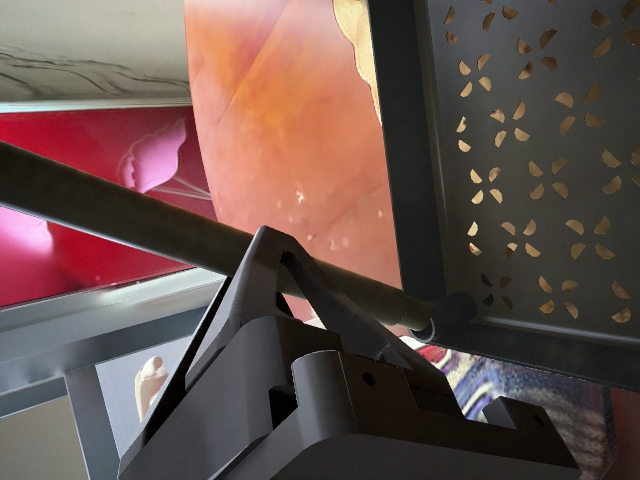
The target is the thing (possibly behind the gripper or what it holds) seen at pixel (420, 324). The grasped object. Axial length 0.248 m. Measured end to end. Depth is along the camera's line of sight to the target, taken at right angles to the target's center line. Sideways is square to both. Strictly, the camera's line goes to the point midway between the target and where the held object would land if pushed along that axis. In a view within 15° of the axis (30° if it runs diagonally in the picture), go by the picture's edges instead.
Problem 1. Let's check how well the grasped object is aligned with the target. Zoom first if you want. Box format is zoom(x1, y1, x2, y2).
zoom(360, 270, 480, 390)
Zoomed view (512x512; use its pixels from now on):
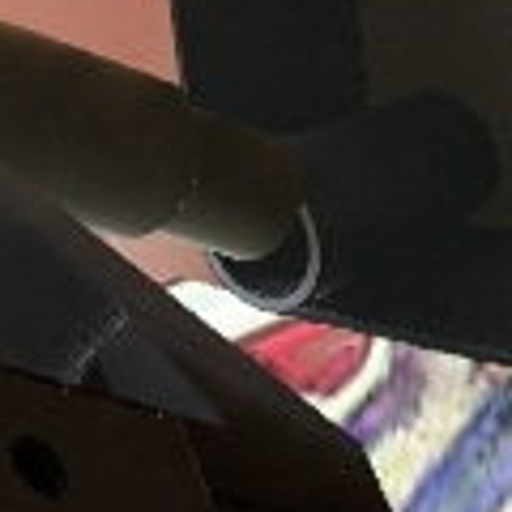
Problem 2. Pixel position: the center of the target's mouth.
(256, 234)
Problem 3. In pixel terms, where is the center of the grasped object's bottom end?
(257, 197)
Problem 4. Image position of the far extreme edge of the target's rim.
(215, 251)
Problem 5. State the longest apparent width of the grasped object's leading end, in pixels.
128
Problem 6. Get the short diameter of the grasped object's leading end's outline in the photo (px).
94
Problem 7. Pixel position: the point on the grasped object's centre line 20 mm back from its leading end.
(122, 151)
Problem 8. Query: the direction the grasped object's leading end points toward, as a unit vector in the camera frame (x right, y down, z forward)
[0.80, 0.32, 0.51]
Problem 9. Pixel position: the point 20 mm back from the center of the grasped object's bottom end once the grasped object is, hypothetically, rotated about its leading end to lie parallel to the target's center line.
(126, 251)
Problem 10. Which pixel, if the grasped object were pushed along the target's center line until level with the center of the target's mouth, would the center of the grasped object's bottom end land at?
(279, 188)
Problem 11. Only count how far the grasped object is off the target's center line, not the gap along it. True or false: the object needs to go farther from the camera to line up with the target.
True
